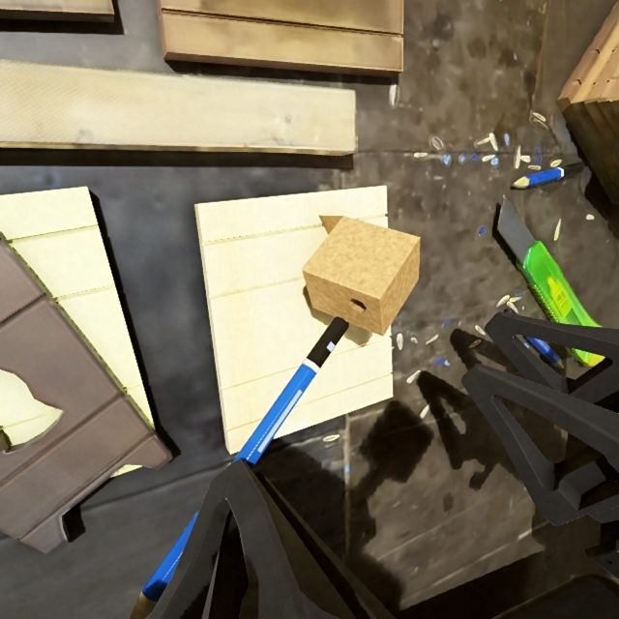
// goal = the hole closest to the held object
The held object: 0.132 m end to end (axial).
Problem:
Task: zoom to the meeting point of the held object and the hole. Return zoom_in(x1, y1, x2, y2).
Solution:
zoom_in(290, 260, 400, 370)
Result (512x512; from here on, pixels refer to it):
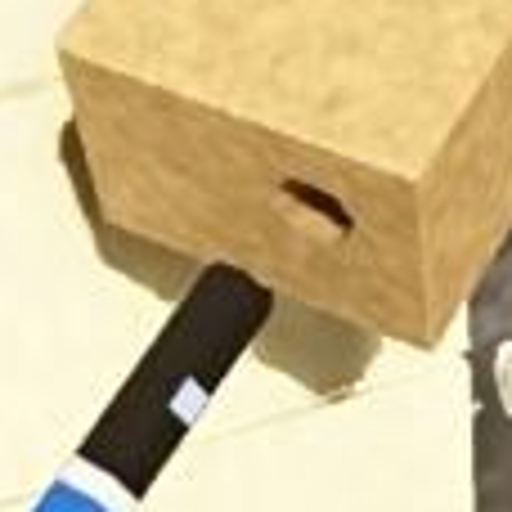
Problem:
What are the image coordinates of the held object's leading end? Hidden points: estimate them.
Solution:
(245, 277)
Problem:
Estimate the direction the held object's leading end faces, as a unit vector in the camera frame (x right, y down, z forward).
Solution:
[0.56, -0.77, 0.31]
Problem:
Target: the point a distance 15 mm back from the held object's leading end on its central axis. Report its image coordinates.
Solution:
(153, 408)
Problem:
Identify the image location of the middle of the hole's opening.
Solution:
(312, 210)
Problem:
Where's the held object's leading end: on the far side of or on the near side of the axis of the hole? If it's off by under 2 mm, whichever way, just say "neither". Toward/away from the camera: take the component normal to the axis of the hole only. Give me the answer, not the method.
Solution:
Near side
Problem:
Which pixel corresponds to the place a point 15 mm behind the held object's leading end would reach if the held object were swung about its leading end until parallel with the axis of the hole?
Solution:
(158, 403)
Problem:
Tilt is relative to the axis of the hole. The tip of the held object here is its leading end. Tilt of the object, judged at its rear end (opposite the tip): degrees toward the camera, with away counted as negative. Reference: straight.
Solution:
-7°
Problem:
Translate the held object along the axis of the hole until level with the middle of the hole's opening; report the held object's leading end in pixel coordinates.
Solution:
(307, 186)
